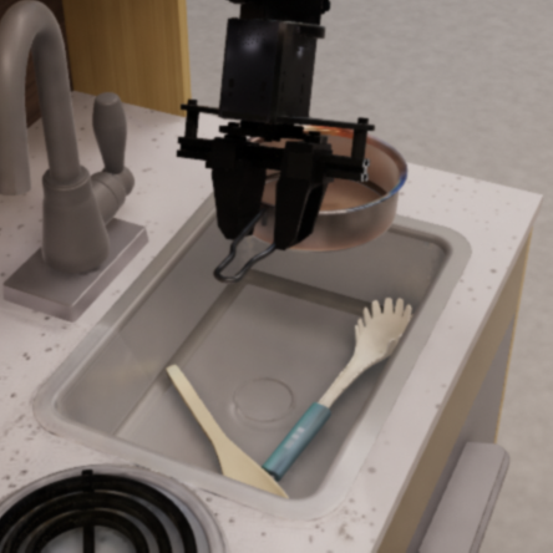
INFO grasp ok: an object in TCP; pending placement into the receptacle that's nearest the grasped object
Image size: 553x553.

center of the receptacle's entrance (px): (266, 318)
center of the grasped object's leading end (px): (314, 212)
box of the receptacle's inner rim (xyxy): [42, 184, 456, 508]
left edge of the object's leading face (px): (235, 211)
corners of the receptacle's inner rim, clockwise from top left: (235, 184), (456, 240), (310, 508), (42, 409)
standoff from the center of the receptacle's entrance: 87.2 mm
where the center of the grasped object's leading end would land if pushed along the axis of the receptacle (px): (311, 330)
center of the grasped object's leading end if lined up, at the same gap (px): (265, 200)
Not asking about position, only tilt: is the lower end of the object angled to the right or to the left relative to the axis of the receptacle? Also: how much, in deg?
0°
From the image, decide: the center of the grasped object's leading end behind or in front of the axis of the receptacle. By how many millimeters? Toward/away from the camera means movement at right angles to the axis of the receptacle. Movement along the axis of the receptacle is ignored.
in front, 10.8 mm
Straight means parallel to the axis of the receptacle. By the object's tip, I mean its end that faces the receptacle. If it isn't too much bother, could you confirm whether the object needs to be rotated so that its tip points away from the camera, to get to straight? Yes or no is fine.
Yes
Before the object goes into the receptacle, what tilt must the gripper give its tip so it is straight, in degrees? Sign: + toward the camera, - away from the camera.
-5°
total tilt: 5°
